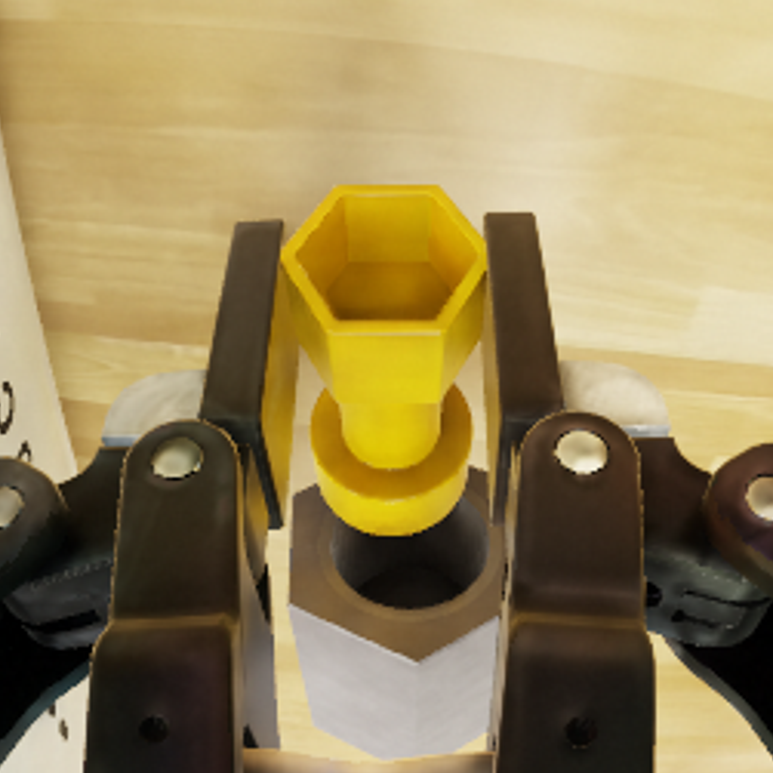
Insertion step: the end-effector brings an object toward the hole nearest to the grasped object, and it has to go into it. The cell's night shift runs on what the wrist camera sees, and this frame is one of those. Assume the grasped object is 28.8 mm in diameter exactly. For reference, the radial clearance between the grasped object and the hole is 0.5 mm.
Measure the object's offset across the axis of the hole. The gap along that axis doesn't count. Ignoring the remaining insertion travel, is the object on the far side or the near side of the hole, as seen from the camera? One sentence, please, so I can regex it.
It is on the far side.
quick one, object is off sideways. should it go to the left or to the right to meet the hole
to the right
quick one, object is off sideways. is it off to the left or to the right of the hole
to the left
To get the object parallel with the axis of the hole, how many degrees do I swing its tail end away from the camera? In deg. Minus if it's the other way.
16
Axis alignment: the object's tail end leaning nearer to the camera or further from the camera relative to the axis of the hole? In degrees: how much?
16° nearer
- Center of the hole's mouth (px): (410, 541)
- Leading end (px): (392, 466)
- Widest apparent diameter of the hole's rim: 158 px
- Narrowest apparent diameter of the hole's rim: 128 px
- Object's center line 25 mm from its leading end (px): (390, 403)
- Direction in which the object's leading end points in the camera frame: [0.06, 0.54, 0.84]
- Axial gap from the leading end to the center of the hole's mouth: 7.3 mm
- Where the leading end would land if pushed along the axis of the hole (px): (392, 490)
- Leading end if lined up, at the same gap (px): (410, 518)
